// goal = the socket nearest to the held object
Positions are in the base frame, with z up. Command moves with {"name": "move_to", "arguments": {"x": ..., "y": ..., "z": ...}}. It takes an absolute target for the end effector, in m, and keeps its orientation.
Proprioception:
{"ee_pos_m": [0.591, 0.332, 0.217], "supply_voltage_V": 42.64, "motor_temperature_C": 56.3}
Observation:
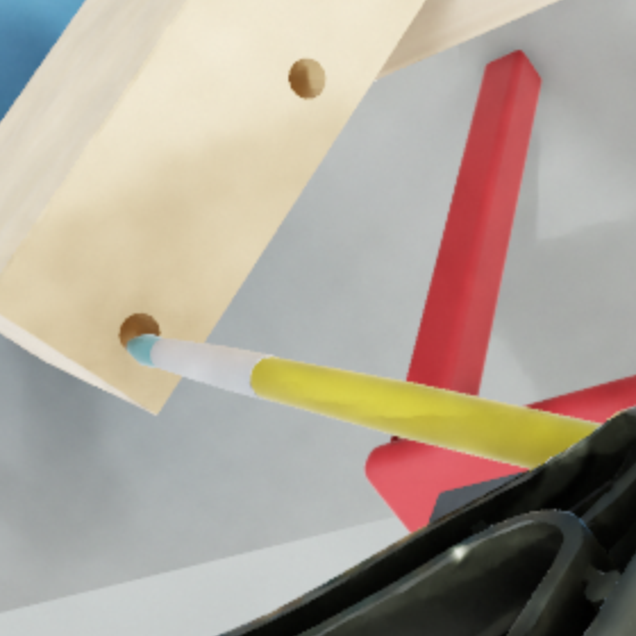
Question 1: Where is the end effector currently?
[0.591, 0.332, 0.217]
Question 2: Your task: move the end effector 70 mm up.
{"name": "move_to", "arguments": {"x": 0.591, "y": 0.332, "z": 0.287}}
